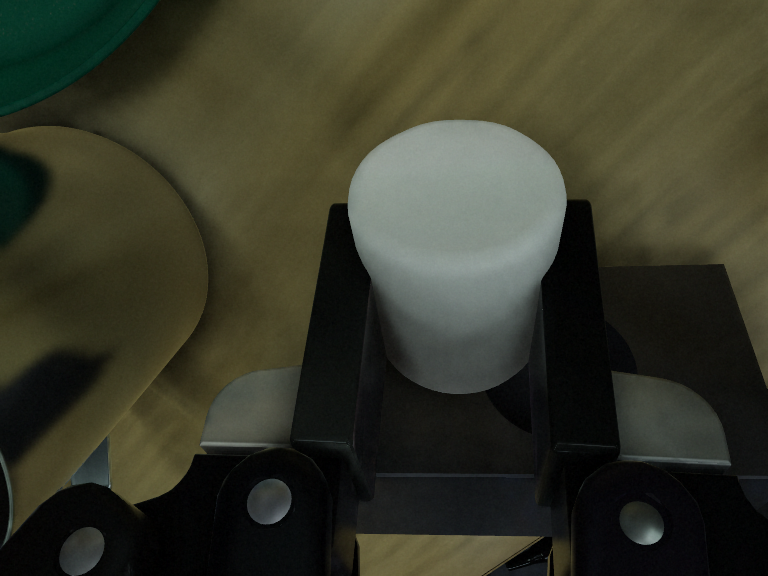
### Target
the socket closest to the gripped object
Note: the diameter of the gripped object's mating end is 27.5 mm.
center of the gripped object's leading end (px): (457, 327)
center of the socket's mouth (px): (556, 366)
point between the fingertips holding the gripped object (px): (457, 245)
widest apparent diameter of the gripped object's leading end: 160 px
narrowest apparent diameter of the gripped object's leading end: 131 px
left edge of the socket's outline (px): (478, 352)
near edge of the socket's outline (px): (548, 439)
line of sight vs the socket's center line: 29.7°
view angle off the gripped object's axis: 34.3°
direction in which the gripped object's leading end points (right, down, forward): [0.10, 0.61, 0.78]
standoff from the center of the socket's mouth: 0.0206 m
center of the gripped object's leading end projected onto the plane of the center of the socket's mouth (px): (456, 383)
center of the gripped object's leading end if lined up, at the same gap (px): (573, 307)
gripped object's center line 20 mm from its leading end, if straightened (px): (459, 251)
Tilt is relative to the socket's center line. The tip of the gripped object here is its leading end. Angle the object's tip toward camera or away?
away
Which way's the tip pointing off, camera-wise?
Toward the camera.
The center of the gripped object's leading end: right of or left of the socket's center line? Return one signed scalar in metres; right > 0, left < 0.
-0.0181
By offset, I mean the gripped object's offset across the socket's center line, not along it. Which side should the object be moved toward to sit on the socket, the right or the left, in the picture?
right
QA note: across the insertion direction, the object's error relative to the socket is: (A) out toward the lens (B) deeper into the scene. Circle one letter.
A
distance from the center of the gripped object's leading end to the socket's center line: 0.0196 m
